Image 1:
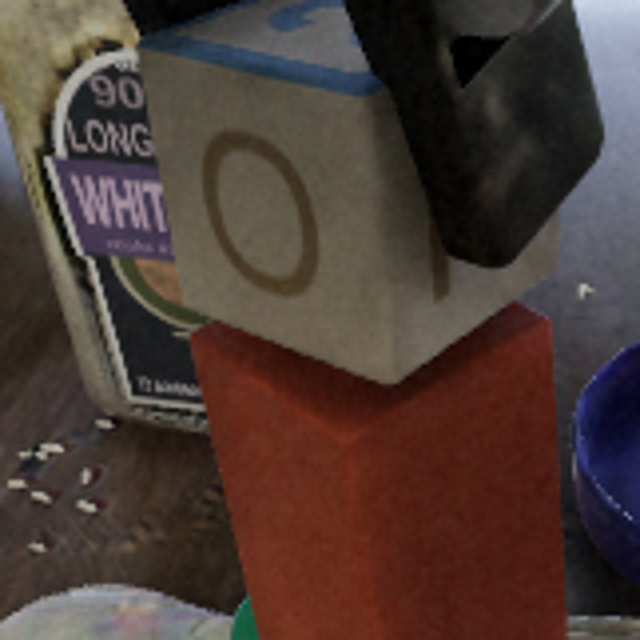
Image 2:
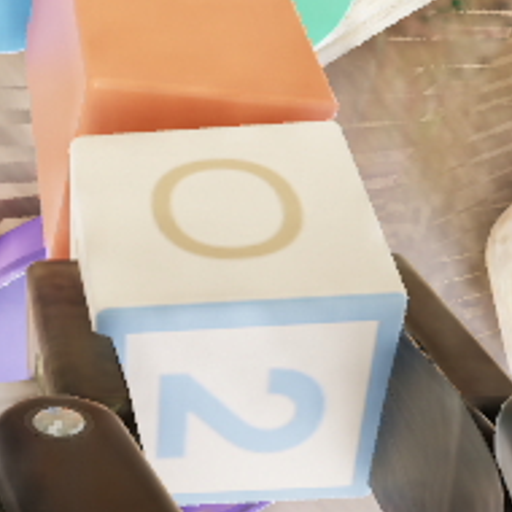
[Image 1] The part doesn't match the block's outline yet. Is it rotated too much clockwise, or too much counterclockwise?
It's rotated too much counterclockwise.
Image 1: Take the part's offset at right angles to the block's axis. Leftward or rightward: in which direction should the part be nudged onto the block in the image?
Leftward
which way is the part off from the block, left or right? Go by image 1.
right
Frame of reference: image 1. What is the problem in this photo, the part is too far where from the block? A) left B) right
B
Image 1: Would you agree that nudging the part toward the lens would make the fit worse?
No
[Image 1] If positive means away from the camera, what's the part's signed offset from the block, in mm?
+2.6 mm
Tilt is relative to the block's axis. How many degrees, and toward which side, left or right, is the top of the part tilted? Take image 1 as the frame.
1.8 degrees, right
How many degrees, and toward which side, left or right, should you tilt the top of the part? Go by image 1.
1.8 degrees, left
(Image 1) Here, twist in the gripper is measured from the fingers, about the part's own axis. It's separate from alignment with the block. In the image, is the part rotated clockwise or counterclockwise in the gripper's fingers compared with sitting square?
counterclockwise
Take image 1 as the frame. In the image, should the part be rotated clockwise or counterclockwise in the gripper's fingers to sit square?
clockwise
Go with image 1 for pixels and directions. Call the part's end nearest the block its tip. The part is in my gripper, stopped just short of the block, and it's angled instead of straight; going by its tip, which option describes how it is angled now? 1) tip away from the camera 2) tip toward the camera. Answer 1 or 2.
2
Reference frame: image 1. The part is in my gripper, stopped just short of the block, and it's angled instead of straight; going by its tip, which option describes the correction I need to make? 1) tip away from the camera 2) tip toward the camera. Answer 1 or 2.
1
